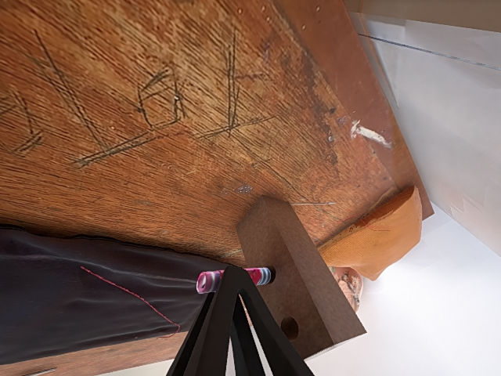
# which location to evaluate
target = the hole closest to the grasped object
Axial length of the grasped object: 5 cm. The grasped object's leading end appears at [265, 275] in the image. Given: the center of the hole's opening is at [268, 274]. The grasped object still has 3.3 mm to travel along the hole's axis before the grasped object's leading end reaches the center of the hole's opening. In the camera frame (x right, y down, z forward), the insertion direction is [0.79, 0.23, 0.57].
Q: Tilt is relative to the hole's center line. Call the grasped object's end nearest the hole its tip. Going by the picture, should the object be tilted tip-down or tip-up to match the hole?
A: tip-down

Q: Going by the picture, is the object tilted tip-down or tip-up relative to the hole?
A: tip-up

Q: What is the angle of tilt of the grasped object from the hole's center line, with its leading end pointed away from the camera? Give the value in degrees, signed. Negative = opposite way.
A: 1.6

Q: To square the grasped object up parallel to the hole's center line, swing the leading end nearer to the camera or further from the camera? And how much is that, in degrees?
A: Nearer, 1.6 deg
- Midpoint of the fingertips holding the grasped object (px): [230, 274]
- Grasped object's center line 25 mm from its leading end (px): [236, 278]
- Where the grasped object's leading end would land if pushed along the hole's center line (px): [268, 275]
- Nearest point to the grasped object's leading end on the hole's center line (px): [265, 274]
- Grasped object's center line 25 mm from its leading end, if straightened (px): [236, 276]
